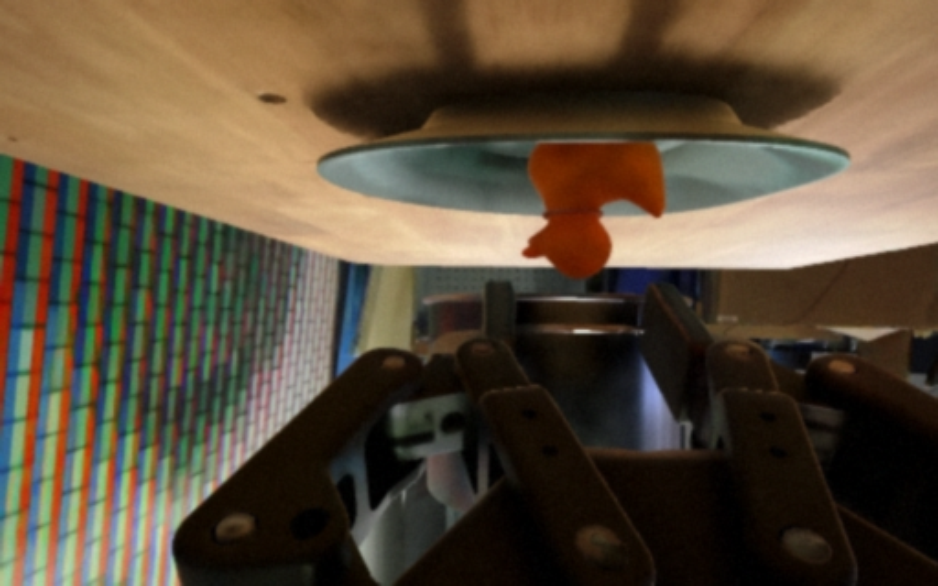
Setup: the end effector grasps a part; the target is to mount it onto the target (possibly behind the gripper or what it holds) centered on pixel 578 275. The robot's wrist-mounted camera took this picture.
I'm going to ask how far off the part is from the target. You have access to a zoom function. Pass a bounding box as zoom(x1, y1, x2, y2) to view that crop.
zoom(380, 200, 750, 570)
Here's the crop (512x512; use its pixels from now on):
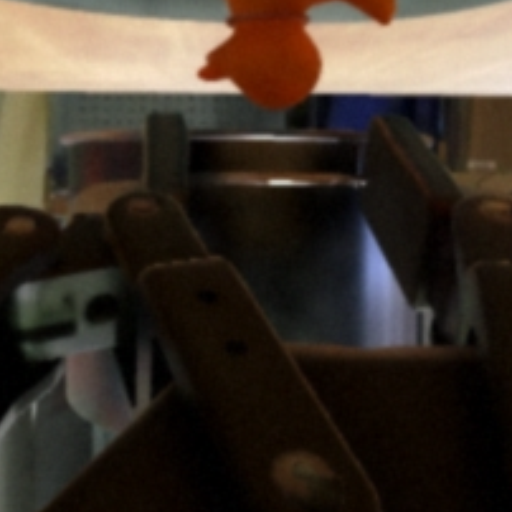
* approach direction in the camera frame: [0.02, -1.00, 0.04]
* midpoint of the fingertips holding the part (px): [270, 154]
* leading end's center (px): [240, 137]
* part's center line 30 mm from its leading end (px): [240, 251]
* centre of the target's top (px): [275, 104]
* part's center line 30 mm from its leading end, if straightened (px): [239, 251]
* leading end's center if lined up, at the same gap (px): [275, 137]
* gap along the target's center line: 9 mm
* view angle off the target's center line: 86°
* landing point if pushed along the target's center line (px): [241, 104]
